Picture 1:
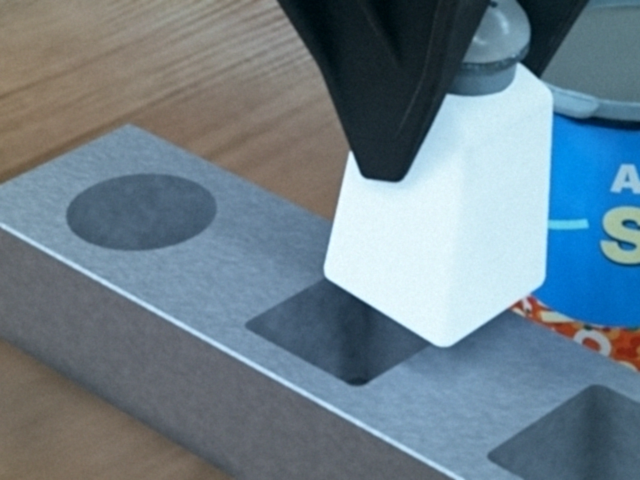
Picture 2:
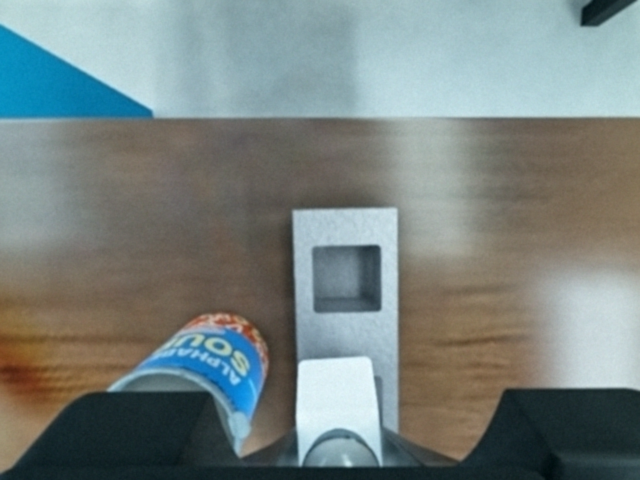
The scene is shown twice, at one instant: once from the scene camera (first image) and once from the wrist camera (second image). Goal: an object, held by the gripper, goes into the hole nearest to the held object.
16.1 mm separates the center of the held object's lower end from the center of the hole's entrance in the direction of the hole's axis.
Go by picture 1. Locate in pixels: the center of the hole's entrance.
[355, 322]
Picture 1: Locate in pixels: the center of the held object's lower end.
[434, 280]
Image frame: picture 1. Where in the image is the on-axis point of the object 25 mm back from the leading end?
[445, 191]
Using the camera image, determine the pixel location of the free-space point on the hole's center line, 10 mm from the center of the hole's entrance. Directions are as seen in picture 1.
[355, 286]
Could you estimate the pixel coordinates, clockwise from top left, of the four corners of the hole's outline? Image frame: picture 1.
[239, 325], [354, 260], [472, 319], [357, 389]
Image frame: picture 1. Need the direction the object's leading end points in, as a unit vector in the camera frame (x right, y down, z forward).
[-0.07, 0.80, 0.59]
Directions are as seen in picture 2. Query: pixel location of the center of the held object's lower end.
[336, 393]
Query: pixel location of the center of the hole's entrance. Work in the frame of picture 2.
[349, 408]
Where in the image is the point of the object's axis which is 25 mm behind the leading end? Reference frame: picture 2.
[337, 416]
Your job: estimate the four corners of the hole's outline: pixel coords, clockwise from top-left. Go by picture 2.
[314, 376], [382, 375], [383, 438], [316, 439]
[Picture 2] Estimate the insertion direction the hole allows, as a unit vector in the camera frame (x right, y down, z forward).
[0.01, -0.10, 1.00]
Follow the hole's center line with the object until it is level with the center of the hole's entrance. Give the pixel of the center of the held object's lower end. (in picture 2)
[335, 378]
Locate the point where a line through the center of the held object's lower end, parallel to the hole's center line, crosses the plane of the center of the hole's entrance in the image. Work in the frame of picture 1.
[434, 338]
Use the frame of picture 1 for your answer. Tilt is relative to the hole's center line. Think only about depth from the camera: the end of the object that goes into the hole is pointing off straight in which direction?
Away from the camera
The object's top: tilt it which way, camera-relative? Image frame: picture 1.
Away from the camera.
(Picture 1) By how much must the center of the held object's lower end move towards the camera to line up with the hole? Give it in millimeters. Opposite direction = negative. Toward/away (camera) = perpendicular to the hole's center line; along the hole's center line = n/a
-7
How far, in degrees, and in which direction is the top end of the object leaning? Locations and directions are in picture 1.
6° to the right
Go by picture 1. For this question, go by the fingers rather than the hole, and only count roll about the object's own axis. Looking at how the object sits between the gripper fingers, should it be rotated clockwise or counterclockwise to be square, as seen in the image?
Clockwise
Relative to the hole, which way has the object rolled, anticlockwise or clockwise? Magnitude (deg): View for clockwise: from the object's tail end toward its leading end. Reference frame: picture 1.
3° anticlockwise
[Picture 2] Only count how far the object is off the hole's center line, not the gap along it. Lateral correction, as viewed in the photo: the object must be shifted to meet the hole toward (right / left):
Right
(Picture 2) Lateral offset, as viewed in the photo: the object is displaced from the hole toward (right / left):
Left
